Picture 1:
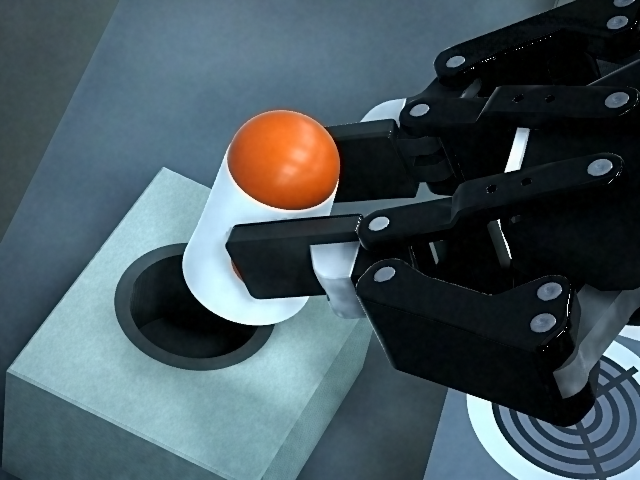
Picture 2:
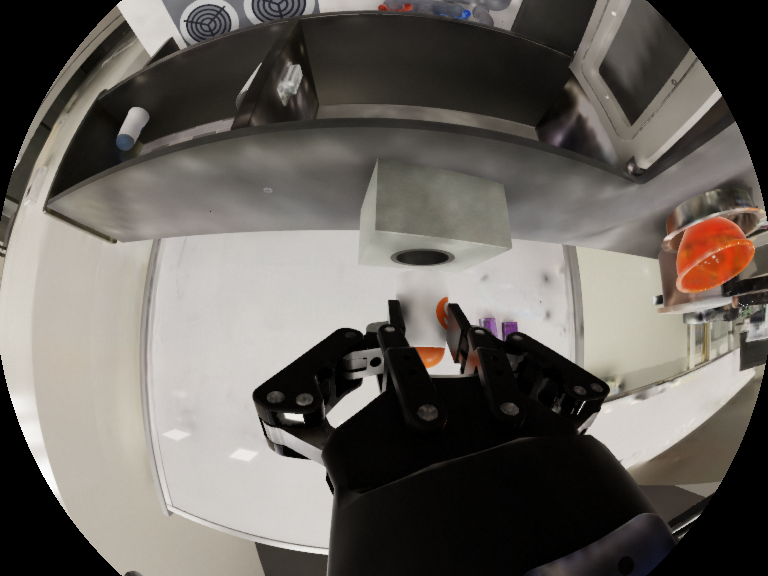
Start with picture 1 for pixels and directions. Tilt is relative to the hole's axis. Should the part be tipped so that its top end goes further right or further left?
left
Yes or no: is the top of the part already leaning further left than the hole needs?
no
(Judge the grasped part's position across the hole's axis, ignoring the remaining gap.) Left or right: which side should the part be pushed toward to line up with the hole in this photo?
left
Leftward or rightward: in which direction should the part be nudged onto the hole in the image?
Leftward
